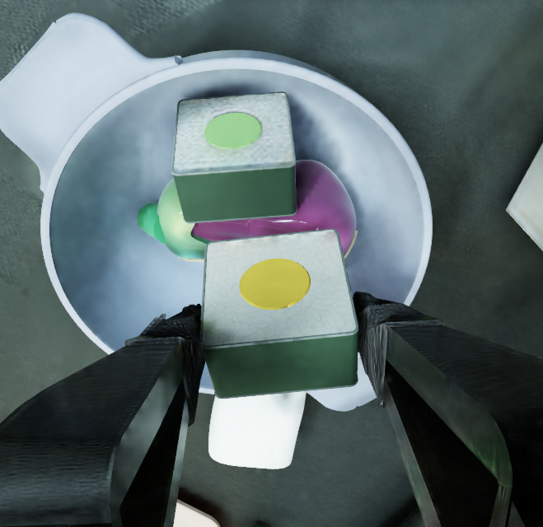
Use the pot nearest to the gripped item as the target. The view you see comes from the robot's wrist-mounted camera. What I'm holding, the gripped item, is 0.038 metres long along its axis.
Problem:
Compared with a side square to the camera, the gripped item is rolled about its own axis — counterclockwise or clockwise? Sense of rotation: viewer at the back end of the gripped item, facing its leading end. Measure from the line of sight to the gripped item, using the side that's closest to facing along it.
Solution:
Counterclockwise
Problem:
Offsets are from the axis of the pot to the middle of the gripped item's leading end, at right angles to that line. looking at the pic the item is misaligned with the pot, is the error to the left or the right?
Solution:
to the right
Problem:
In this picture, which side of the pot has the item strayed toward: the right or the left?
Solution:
It has strayed toward the right.
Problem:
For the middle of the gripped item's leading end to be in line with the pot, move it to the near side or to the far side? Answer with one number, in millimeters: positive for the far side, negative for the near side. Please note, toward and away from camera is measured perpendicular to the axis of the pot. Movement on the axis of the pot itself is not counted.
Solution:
1.1
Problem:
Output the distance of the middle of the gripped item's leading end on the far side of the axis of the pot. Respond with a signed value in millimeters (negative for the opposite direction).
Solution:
-1.1
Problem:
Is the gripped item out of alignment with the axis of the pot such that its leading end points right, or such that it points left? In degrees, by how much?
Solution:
0°
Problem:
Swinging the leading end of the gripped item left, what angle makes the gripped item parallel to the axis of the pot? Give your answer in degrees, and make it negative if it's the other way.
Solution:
0
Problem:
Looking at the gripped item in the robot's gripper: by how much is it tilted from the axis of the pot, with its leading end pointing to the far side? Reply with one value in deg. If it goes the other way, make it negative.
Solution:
-11
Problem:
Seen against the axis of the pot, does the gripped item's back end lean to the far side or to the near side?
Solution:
Far side
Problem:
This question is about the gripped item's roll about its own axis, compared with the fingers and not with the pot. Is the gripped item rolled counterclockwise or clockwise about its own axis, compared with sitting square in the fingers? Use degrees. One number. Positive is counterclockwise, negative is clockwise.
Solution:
5
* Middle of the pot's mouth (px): (240, 257)
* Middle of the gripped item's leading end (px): (274, 262)
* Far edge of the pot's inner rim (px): (248, 389)
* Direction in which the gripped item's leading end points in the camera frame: [-0.04, -0.68, 0.73]
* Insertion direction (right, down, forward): [-0.03, -0.54, 0.84]
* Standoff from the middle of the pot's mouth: 5.1 mm
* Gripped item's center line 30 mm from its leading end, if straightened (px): (280, 327)
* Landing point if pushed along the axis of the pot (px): (273, 253)
